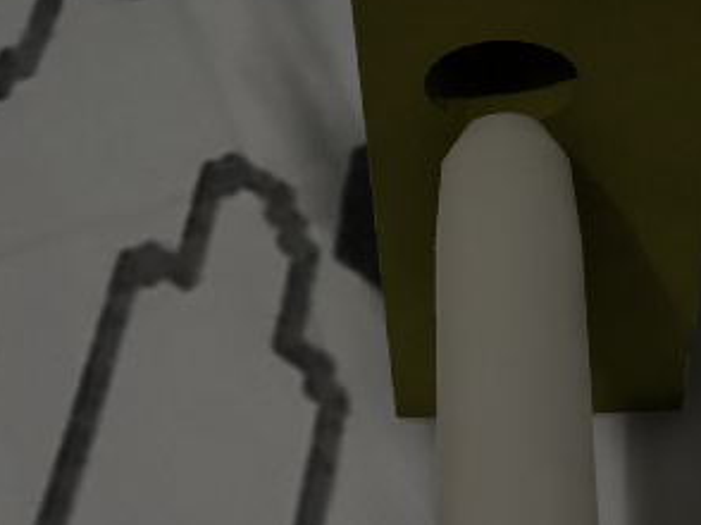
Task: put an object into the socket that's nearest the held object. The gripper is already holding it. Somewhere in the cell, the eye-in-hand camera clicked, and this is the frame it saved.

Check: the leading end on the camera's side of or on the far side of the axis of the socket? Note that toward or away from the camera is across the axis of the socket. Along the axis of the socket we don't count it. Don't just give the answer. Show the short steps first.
Leading end at x=504, y=132, socket at x=502, y=84
Gap along the axis ≈ 2.8 mm
Pushed straight in, it lands at x=503, y=108
Its miss has a component of 24.2 px away from the camera
Scale that way ≈ 7.66 px/mm
Offset = 24.2 / 7.66 = 3.2 mm
Answer: Far side

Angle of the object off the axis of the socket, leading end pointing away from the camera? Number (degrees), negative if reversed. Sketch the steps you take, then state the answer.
Leading end at x=504, y=132
30 mm back along its center line: x=515, y=420
If it were straight, that would be at x=514, y=422
The difference has a component of 2.4 px towards the camera
At about 6.63 px/mm, that's 2.4 / 6.63 = 0.4 mm
Its tail end leans asin(0.4 / 30) = 1° that way, so its leading end points away from the camera
Answer: 1
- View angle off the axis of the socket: 48°
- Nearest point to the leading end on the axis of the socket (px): x=503, y=108
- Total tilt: 1°
